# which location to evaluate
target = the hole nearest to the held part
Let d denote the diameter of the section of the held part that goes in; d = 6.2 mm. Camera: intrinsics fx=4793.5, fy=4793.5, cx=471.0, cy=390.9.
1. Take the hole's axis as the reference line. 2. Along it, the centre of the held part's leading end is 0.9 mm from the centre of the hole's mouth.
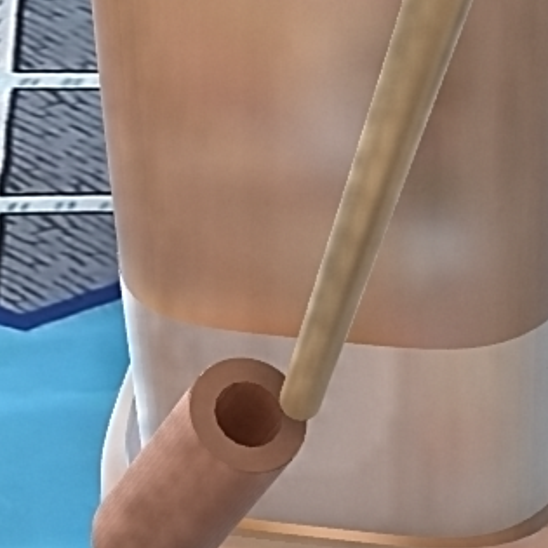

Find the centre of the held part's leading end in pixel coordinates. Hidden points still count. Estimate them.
[299, 404]
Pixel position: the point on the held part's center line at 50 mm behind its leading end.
[353, 246]
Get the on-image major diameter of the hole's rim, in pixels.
71 px
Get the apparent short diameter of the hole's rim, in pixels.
61 px
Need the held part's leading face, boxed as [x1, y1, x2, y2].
[278, 384, 320, 423]
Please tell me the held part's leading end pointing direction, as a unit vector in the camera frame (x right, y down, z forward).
[-0.17, 0.40, 0.90]
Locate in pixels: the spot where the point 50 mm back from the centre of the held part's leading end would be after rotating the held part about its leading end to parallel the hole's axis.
[423, 253]
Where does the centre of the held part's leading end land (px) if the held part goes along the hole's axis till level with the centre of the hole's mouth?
[297, 406]
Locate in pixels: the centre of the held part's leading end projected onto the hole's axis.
[250, 411]
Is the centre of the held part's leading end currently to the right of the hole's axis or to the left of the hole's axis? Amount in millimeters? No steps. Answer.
Right, 7 mm
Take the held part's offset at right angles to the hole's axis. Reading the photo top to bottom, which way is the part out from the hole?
Toward the top
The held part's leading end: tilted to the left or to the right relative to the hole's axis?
Right
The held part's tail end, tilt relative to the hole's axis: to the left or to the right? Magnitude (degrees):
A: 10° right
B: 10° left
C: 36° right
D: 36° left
B
